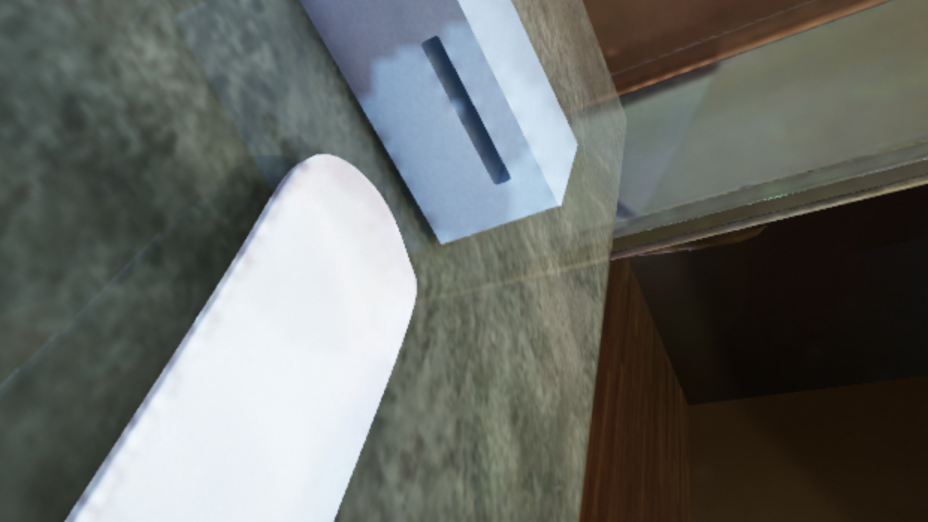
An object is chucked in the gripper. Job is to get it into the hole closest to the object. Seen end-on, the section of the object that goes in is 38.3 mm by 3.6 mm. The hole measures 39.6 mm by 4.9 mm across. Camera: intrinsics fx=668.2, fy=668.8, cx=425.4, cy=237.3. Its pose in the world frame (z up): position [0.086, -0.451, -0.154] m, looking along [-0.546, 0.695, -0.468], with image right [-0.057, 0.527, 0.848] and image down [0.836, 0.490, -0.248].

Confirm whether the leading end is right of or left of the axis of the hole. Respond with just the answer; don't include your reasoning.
left

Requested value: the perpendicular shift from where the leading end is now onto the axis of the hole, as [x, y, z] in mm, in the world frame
[-1.6, -3.1, 15.4]

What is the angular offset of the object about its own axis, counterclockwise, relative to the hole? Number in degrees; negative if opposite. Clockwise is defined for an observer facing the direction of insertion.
0.6

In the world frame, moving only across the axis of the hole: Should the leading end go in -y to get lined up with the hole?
yes

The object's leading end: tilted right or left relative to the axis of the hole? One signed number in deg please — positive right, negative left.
-7.5

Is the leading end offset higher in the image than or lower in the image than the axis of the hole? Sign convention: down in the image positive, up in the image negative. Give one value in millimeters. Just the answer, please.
10

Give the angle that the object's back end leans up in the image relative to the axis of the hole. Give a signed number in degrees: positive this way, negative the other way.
3.4

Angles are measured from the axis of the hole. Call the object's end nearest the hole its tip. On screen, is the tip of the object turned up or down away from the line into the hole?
down
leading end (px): (378, 202)
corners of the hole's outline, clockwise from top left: (420, 43), (437, 34), (512, 179), (494, 185)
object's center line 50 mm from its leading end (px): (304, 345)
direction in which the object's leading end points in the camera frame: [0.17, -0.48, 0.86]
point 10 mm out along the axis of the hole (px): (457, 129)

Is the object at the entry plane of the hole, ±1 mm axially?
no
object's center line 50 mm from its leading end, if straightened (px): (267, 353)
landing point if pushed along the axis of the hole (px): (420, 146)
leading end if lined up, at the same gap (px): (431, 168)
